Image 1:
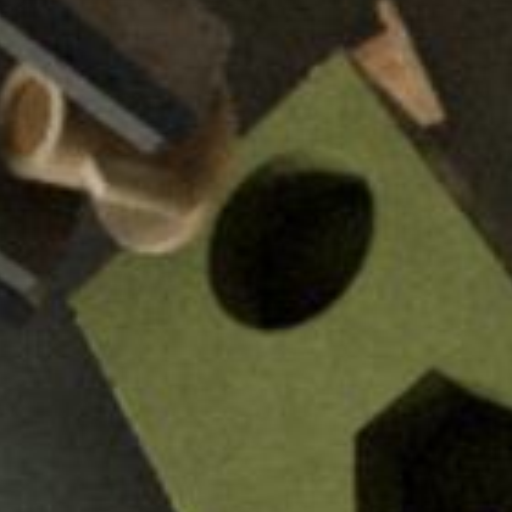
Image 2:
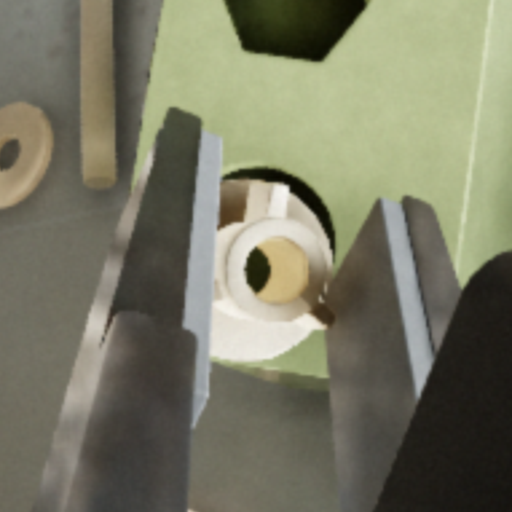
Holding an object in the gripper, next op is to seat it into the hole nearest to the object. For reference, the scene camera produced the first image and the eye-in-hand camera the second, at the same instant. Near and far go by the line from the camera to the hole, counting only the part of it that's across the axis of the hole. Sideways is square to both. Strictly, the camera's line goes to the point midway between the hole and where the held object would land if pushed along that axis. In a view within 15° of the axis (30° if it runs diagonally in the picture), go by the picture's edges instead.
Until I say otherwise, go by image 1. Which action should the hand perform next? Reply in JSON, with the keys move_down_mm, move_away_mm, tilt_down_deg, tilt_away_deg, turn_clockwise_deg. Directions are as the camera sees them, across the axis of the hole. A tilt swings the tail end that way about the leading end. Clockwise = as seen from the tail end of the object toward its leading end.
{"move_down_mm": 0.1, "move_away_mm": -3.6, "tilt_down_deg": -18, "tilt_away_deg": -2, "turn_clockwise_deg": 0}
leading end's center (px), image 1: (167, 149)
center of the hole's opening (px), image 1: (288, 237)
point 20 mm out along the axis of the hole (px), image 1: (192, 168)
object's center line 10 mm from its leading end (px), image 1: (95, 132)
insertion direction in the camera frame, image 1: [0.45, 0.27, 0.85]
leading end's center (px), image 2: (241, 270)
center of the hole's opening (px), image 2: (252, 244)
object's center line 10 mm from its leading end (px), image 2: (259, 270)
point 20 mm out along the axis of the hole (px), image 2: (239, 243)
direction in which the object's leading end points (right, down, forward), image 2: [-0.34, 0.19, 0.92]
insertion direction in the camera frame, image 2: [-0.04, 0.18, 0.98]
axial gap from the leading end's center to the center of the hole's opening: 21 mm
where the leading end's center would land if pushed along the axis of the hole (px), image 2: (255, 268)
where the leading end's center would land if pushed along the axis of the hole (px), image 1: (271, 225)
